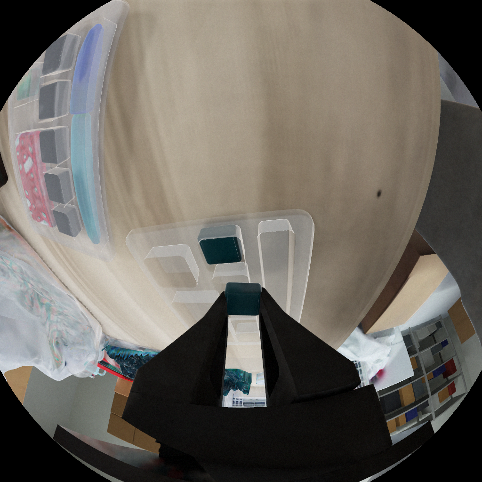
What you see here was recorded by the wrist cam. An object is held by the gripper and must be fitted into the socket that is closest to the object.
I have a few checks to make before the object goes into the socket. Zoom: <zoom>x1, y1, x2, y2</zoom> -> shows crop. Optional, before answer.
<zoom>160, 240, 280, 360</zoom>
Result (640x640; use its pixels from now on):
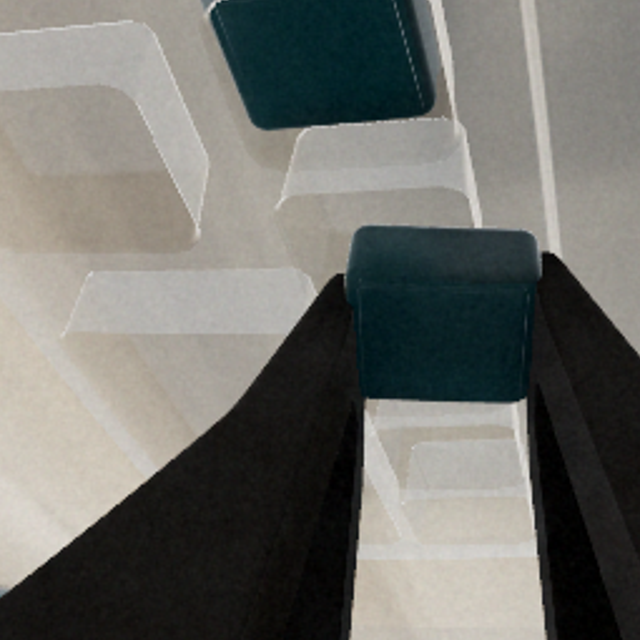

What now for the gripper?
Swing the object's back end 11° away from the viewer, pivoting on its leading end. Twist it 9° anticlockwise, as seen from its back end. Shift the object 6.9 mm to the left. Then slide it straight in.

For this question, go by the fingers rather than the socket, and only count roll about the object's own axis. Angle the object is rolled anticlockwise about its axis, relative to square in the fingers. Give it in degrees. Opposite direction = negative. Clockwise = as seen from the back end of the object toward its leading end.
-1

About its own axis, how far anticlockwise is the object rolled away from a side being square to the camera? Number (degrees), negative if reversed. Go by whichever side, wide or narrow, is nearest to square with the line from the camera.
0
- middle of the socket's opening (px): [385, 257]
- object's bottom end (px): [443, 286]
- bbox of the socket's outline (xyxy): [267, 186, 491, 315]
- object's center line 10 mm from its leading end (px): [441, 349]
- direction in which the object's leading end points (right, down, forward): [0.04, -0.46, 0.89]
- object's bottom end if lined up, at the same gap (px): [383, 281]
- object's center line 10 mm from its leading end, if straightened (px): [440, 360]
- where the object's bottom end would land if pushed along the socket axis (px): [444, 262]
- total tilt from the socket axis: 11°
